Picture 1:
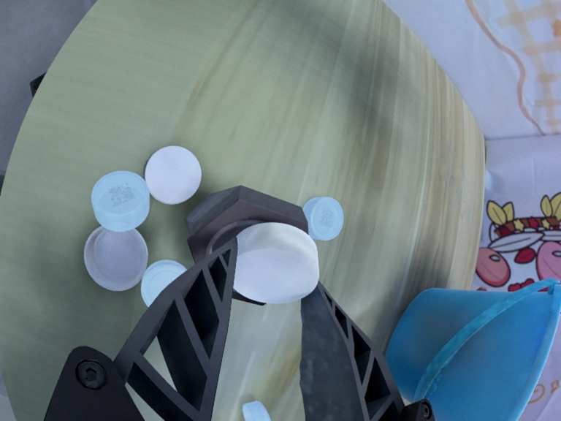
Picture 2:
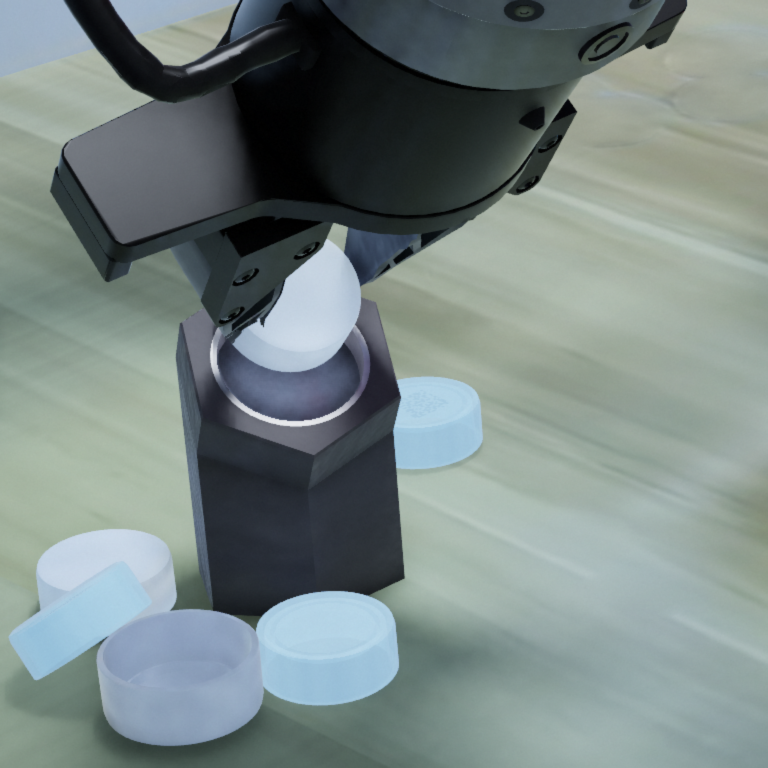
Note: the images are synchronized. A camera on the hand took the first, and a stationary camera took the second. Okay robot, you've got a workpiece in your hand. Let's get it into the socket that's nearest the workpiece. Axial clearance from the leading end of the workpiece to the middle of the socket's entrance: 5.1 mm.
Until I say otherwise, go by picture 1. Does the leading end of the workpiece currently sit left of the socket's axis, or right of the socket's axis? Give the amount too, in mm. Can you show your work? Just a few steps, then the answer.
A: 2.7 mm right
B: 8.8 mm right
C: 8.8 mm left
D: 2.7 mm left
Leading end at (274, 254), socket at (251, 261)
Gap along the axis ≈ 5.1 mm
Pushed straight in, it lands at (273, 247)
Its miss has a component of 22.0 px right
Scale that way ≈ 2.51 px/mm
Offset = 22.0 / 2.51 = 8.8 mm
So: B
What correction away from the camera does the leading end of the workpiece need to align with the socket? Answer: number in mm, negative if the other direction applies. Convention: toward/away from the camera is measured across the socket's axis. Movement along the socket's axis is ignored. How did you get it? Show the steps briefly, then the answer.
Picture 1: leading end at (274, 254), socket at (251, 261)
Picture 2: leading end at (283, 308), socket at (290, 358)
Let g be the gap along the axis, d the offset away from picture 1's camera, and s the offset to the right in picture 1
s ≈ 8.8 mm
In picture 1 it looks -2.5 mm out along the axis: 0.6 g + 0.8 d - 0.06 s = -2.5
In picture 2 it looks 11.3 mm out along the axis: 0.57 g - 0.23 d + 0.79 s = 11.3
Solving: g = 5.1 mm, d = -6.3 mm
So: 6.3
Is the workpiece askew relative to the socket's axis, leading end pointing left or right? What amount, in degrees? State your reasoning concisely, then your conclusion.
Leading end at (274, 254)
10 mm back along its center line: (272, 275)
If it were straight, that would be at (276, 271)
The difference has a component of 3.7 px left
At about 2.9 px/mm, that's 3.7 / 2.9 = 1.3 mm
Its rear end leans asin(1.3 / 10) = 7° that way, so its leading end points right
So: right, 7°
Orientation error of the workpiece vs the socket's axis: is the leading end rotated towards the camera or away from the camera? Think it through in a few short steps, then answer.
If it were straight, the workpiece would be seen about 36° from end-on
It's seen about 48° from end-on
Its rear end leans 48 - 36 = 12° away from the camera, so its leading end points towards the camera
So: towards
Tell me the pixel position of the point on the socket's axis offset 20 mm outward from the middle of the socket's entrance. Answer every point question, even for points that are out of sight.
(251, 296)
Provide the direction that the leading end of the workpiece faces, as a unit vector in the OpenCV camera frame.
[0.03, -0.61, 0.79]
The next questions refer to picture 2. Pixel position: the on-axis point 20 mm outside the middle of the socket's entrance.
(299, 310)
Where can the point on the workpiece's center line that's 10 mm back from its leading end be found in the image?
(293, 292)
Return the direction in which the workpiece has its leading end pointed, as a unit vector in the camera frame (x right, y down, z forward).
[-0.26, 0.36, 0.89]
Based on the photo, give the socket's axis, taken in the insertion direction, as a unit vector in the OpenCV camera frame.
[-0.13, 0.55, 0.82]
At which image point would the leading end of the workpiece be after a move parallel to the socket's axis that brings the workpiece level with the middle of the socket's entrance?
(281, 321)
